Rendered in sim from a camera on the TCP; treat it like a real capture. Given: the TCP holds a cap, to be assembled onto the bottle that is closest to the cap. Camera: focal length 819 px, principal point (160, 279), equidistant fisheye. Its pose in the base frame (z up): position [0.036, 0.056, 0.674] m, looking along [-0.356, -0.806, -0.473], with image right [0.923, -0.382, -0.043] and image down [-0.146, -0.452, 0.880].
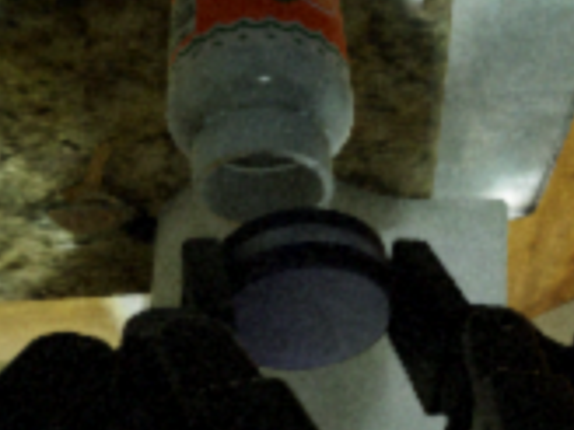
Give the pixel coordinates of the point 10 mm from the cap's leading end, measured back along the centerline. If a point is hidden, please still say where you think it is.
(302, 304)
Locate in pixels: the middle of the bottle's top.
(262, 192)
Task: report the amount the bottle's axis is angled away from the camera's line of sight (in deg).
56°
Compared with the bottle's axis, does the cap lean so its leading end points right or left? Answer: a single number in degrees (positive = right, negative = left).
-4
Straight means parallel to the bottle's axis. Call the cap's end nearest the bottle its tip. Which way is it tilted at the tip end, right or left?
left
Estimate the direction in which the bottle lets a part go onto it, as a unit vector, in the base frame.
[0.00, 0.00, -1.00]
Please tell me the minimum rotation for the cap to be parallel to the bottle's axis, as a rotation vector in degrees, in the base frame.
[10, -6, 0]
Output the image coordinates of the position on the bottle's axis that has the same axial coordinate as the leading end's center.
(264, 292)
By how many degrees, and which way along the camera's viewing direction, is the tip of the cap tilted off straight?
11° away from the camera
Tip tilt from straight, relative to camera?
11° away from the camera.
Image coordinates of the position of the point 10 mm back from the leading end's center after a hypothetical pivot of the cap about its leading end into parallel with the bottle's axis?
(299, 309)
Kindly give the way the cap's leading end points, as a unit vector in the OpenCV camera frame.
[0.01, -0.77, 0.64]
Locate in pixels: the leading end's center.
(298, 268)
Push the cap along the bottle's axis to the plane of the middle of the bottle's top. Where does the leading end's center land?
(293, 165)
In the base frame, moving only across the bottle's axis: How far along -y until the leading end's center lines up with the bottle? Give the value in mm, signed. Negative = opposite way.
8
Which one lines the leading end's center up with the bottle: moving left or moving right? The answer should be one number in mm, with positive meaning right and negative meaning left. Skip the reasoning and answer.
-8
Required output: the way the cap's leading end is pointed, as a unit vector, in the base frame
[-0.11, -0.17, -0.98]
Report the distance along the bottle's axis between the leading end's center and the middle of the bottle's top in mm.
28 mm
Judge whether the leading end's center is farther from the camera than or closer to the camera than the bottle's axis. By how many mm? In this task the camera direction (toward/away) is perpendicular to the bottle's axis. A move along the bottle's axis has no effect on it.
Closer, 11 mm
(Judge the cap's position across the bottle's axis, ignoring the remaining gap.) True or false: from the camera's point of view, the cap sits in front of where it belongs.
True
